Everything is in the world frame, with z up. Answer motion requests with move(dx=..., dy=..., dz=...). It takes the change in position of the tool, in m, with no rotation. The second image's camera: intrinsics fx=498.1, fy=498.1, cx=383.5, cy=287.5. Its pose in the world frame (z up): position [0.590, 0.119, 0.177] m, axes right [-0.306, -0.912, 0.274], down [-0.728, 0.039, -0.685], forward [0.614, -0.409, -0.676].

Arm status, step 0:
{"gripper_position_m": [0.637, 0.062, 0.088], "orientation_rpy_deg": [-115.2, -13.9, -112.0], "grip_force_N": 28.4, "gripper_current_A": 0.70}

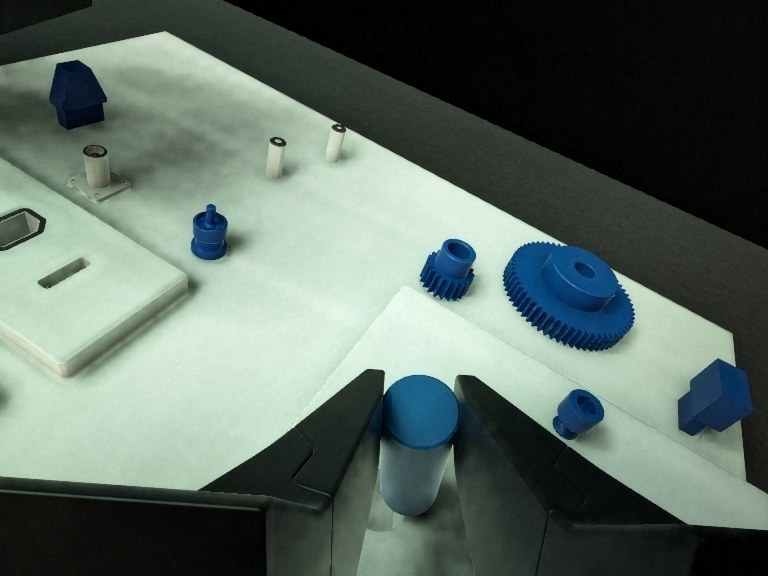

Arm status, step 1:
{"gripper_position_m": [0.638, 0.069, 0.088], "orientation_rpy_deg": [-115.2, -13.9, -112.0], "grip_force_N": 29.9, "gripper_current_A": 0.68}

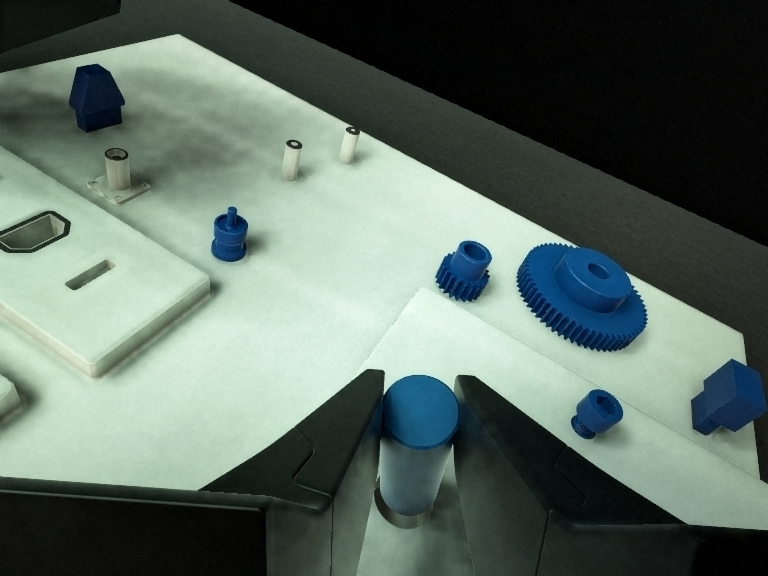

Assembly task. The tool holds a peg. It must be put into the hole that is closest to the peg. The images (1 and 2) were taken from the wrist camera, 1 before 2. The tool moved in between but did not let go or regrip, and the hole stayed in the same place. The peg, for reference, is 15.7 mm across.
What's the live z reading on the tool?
0.088 m
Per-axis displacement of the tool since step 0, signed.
[0.001, 0.007, 0.000]
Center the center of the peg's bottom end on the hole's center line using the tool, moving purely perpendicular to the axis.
move(dx=-0.001, dy=0.001, dz=0.000)
